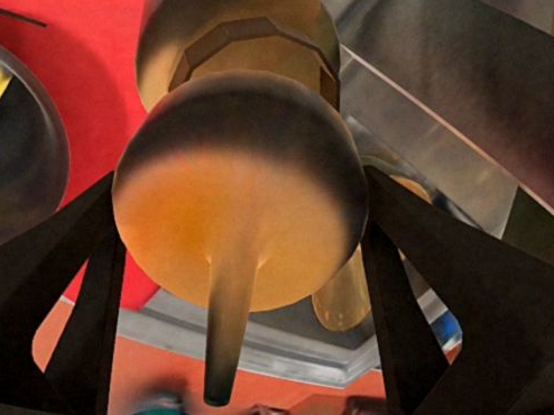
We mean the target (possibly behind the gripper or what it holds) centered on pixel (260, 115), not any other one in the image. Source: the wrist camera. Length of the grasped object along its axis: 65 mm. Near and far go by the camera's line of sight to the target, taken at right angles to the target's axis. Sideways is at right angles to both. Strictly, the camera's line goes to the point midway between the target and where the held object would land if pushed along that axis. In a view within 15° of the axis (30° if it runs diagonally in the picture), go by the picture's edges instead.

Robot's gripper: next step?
Swing the grasped object's tail end 8° right and 13° away from the camera, pivoting on its leading end. Move the grasped object 11.9 mm right. Then guide it straight on.
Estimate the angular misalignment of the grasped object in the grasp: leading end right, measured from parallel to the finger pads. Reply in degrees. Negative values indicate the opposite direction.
1
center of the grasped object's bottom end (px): (244, 182)
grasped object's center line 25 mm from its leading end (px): (244, 238)
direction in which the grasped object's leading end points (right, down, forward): [0.01, -0.33, 0.94]
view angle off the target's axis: 33°
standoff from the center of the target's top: 27.6 mm
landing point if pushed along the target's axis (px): (225, 129)
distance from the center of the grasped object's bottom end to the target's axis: 11.9 mm
